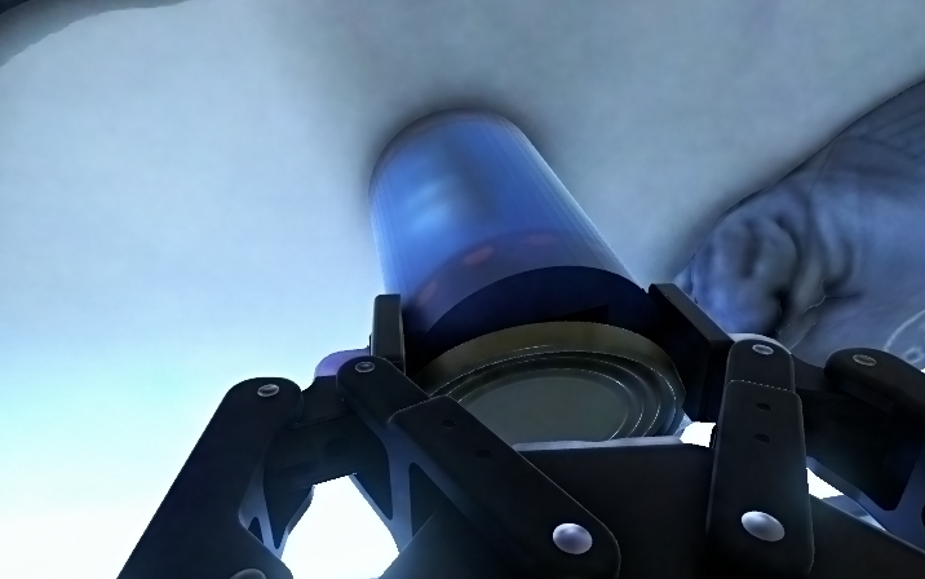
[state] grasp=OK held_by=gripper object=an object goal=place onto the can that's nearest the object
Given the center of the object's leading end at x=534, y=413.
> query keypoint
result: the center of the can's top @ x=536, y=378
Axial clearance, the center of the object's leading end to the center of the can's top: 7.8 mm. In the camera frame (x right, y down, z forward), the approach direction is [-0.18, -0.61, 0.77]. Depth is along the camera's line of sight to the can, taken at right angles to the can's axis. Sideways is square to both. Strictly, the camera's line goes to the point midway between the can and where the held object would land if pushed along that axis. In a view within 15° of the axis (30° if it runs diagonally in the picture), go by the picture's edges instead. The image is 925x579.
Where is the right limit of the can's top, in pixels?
x=664, y=327
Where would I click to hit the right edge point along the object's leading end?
x=678, y=378
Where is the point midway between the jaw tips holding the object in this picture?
x=518, y=307
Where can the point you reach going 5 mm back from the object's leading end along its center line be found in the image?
x=538, y=430
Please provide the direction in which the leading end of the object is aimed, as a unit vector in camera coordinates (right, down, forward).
[-0.07, -0.73, 0.68]
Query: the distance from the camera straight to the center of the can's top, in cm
16.3 cm
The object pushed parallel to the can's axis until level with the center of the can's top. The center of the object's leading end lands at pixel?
x=526, y=392
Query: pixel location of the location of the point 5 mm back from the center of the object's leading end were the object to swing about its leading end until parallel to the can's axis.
x=540, y=428
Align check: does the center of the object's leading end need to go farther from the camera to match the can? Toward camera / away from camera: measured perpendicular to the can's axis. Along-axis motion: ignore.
no
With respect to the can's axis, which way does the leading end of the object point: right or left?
right
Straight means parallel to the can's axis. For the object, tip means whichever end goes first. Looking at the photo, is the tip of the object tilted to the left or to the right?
To the right.
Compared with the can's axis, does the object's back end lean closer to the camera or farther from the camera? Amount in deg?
farther, 6.2°
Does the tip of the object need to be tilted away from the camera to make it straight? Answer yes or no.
yes
